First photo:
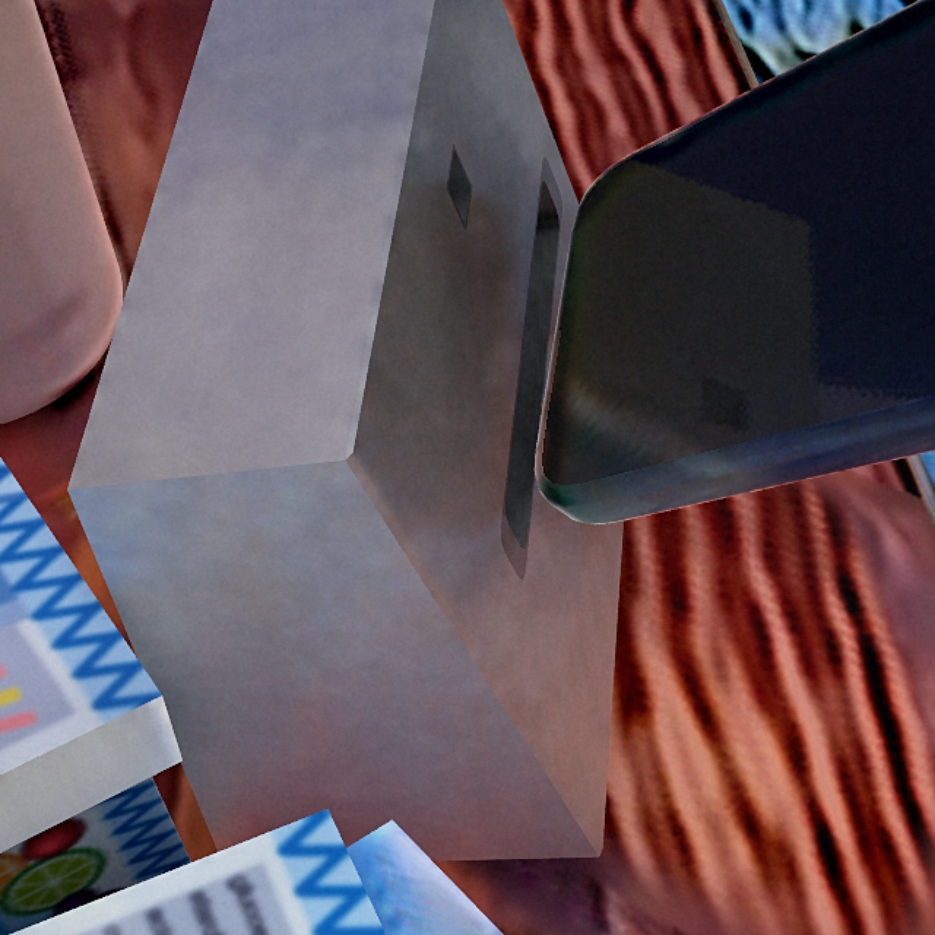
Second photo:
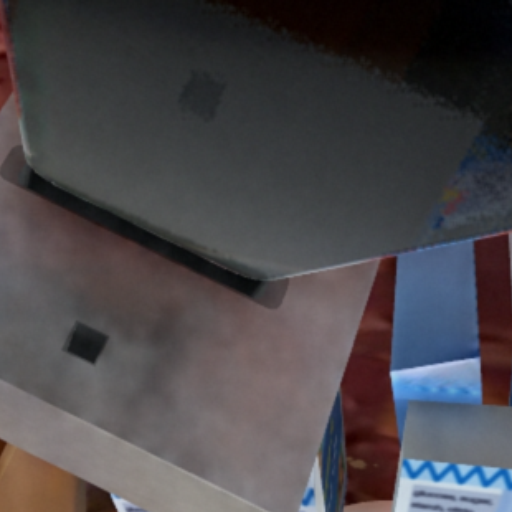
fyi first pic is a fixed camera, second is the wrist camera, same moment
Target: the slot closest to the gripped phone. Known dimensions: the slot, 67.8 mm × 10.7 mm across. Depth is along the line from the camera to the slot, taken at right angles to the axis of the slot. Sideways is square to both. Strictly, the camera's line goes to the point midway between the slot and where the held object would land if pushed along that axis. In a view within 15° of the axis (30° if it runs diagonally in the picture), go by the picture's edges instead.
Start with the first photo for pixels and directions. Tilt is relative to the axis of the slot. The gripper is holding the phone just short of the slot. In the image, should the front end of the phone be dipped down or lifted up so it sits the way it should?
up
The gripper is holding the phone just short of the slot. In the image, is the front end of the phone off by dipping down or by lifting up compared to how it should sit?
down
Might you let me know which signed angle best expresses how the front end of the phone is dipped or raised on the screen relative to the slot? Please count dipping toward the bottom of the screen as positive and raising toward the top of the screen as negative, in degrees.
+12°
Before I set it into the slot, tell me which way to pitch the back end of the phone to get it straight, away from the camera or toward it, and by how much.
Away from the camera by 22°
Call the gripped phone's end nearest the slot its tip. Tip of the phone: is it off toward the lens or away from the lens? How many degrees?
Away from the lens, 22°
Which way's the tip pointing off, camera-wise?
Away from the camera.
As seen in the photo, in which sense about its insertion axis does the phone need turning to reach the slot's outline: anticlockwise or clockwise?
clockwise
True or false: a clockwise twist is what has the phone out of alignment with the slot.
False
